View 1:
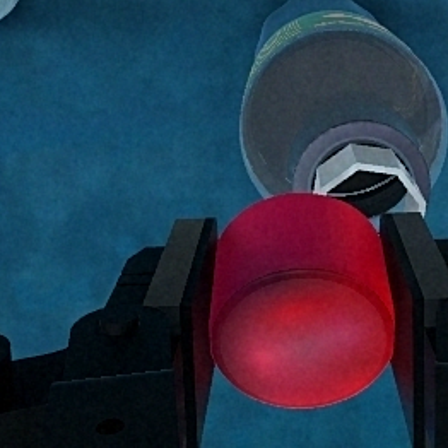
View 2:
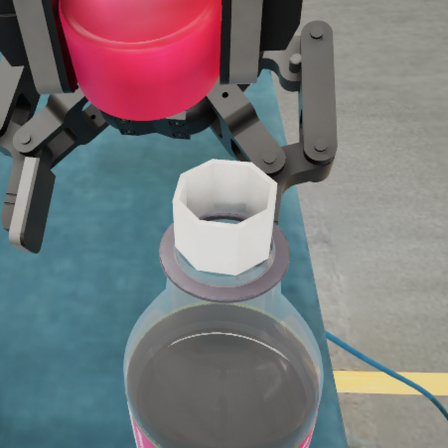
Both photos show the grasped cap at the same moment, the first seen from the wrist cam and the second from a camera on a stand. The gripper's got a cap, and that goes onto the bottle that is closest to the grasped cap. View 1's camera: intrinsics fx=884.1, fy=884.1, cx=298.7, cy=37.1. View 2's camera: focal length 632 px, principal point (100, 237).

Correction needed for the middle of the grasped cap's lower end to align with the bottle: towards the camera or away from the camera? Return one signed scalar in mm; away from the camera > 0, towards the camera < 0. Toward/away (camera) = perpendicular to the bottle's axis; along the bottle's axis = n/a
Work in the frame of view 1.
6

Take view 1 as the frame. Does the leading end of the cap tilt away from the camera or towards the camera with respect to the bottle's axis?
Towards

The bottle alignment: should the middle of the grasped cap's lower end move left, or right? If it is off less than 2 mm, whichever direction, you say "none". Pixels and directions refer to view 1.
Right

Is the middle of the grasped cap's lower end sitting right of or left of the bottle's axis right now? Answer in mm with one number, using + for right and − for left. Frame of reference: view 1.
-15
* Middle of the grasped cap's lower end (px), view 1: (299, 263)
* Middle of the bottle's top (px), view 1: (370, 217)
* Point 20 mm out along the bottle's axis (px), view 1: (381, 252)
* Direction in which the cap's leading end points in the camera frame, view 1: [-0.03, -0.42, 0.91]
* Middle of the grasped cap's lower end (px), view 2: (148, 60)
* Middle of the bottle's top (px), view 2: (225, 192)
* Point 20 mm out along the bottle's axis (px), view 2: (226, 122)
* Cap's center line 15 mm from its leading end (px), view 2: (141, 4)
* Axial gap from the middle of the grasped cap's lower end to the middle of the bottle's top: 33 mm
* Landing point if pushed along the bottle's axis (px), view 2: (157, 182)
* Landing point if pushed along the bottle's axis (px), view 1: (295, 202)

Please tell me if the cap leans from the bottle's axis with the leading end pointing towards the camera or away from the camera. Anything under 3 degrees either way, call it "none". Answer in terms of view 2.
Away

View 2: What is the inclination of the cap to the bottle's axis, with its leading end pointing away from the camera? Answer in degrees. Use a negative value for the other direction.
17
